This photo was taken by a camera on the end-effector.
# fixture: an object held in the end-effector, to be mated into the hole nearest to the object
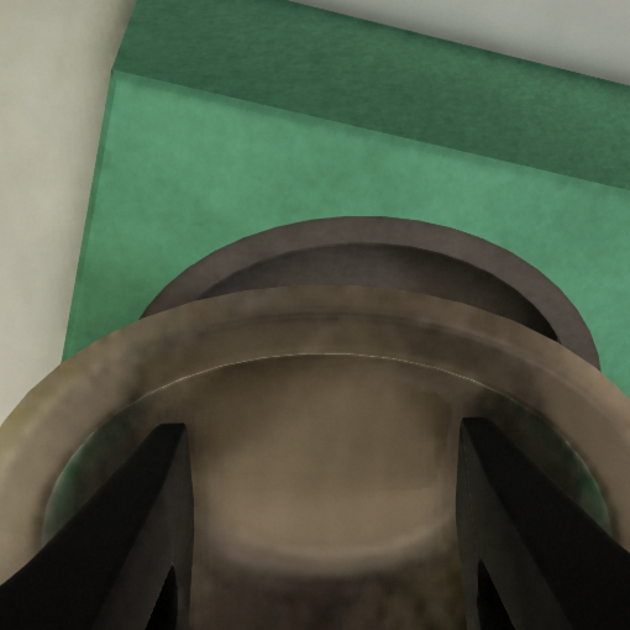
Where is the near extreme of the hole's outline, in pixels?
(360, 242)
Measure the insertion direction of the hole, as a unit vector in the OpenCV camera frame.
[0.01, -0.57, 0.82]
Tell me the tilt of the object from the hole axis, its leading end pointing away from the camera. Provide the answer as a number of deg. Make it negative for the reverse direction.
+4
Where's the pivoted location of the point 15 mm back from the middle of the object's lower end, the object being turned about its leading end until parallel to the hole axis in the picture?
(326, 559)
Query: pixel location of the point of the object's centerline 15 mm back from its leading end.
(326, 553)
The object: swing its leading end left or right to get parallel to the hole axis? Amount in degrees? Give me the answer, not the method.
0 degrees
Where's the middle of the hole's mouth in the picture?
(359, 408)
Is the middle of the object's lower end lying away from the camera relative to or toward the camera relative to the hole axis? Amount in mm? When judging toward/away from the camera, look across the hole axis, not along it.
Toward, 10.6 mm
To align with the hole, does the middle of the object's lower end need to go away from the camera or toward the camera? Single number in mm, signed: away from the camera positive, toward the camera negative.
+10.6
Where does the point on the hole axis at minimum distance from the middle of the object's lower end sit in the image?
(361, 504)
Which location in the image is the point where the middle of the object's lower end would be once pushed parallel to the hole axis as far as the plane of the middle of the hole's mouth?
(328, 349)
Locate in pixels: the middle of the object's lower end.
(327, 444)
